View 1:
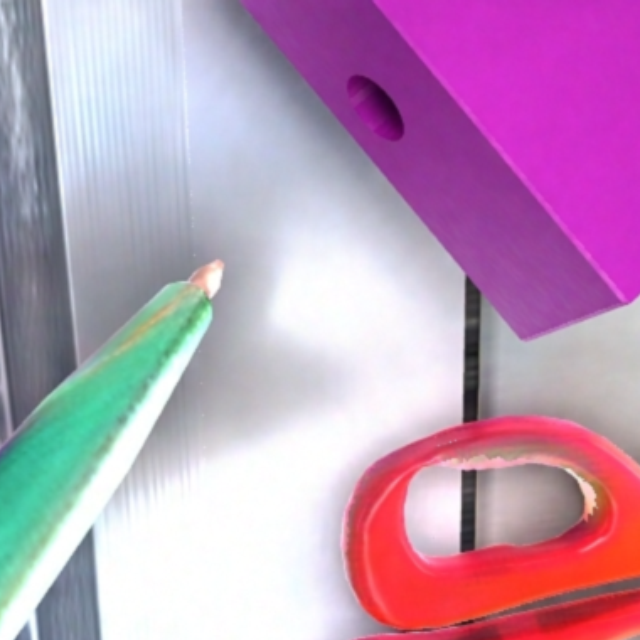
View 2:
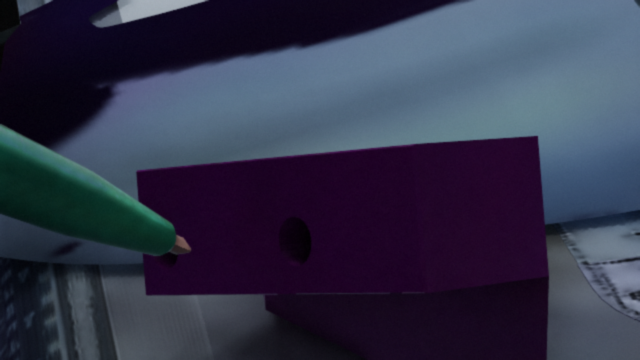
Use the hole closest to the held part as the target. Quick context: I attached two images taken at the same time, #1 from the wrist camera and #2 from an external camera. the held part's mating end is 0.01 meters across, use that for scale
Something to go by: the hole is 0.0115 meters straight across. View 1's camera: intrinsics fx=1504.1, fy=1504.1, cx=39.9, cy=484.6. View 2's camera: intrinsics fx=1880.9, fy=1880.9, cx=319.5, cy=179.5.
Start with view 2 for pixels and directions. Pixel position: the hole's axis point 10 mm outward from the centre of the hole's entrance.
(261, 244)
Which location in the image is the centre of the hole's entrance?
(294, 241)
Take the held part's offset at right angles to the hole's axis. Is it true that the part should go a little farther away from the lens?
Yes
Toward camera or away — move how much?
2.8 mm away from the camera.
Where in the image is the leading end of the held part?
(189, 250)
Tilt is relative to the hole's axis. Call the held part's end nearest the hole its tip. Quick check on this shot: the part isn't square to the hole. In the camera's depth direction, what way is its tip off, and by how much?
Away from the camera, 12°
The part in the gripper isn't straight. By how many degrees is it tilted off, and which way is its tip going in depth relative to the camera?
12°, tip away from the camera
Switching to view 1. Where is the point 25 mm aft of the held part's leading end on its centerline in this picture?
(128, 380)
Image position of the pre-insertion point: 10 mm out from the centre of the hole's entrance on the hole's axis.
(324, 150)
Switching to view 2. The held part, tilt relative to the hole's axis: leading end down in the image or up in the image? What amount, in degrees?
20 degrees down
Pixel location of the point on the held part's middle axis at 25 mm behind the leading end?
(111, 217)
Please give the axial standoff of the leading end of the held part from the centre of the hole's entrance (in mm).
32.9
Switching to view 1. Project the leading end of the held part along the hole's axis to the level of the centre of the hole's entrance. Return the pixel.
(389, 121)
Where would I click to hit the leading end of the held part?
(220, 263)
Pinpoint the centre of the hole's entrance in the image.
(375, 108)
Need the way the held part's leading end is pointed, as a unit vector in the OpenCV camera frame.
[0.55, -0.70, 0.46]
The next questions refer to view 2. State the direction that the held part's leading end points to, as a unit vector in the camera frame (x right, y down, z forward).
[0.60, 0.30, 0.74]
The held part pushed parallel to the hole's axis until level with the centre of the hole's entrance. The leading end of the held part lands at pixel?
(302, 238)
